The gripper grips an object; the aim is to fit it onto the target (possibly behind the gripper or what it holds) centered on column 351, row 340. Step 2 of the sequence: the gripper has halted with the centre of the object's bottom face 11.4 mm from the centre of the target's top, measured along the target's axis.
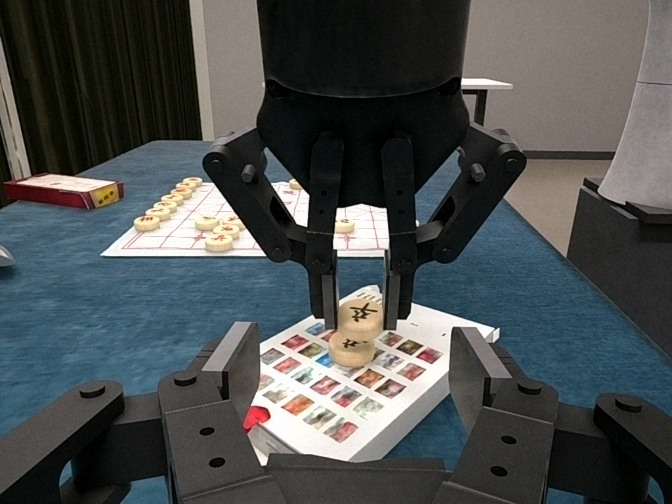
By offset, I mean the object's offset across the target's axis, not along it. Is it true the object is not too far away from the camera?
Yes
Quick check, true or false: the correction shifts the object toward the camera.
False
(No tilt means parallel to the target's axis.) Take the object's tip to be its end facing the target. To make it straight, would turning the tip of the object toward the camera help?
Yes
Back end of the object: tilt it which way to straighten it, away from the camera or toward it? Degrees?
Away from the camera, 10°
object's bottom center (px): x=360, y=326
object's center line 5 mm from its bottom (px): x=360, y=319
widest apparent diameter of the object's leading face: 48 px
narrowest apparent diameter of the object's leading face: 32 px
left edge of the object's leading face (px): x=336, y=326
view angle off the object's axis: 49°
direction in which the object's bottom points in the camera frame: [0.02, 0.84, 0.54]
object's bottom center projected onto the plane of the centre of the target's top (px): x=359, y=344
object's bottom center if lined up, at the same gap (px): x=352, y=322
